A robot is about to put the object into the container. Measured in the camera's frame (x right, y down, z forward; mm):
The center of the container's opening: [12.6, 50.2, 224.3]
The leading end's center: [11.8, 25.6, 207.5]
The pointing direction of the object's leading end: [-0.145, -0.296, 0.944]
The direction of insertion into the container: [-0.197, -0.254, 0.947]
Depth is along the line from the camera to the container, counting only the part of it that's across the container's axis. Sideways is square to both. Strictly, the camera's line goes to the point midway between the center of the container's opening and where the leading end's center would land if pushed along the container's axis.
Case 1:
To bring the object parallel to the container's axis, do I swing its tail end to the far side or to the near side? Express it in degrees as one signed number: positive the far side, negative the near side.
-1
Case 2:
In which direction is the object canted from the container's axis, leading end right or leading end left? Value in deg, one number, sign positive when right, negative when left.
+4
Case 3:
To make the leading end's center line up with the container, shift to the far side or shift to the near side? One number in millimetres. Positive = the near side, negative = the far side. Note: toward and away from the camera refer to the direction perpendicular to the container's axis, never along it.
-26
